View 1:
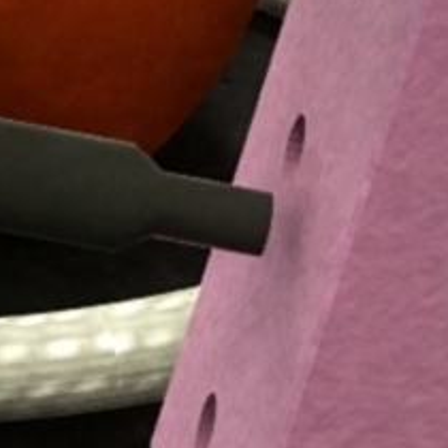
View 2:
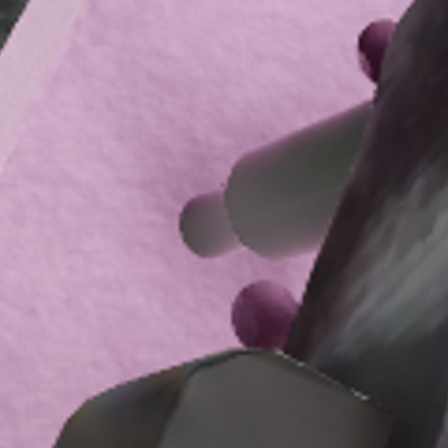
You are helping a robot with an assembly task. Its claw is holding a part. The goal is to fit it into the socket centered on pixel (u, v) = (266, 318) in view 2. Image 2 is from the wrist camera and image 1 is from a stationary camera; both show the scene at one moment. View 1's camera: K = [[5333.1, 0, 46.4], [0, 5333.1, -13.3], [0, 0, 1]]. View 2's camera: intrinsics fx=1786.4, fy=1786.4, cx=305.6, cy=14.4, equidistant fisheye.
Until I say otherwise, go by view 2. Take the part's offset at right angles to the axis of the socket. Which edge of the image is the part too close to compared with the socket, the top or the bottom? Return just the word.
top

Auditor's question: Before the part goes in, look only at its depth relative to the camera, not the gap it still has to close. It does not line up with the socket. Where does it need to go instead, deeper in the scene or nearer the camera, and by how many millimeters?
Deeper in the scene, 4.3 mm

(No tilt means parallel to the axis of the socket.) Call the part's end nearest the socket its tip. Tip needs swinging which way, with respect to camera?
Away from the camera.

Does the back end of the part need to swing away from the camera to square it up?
No
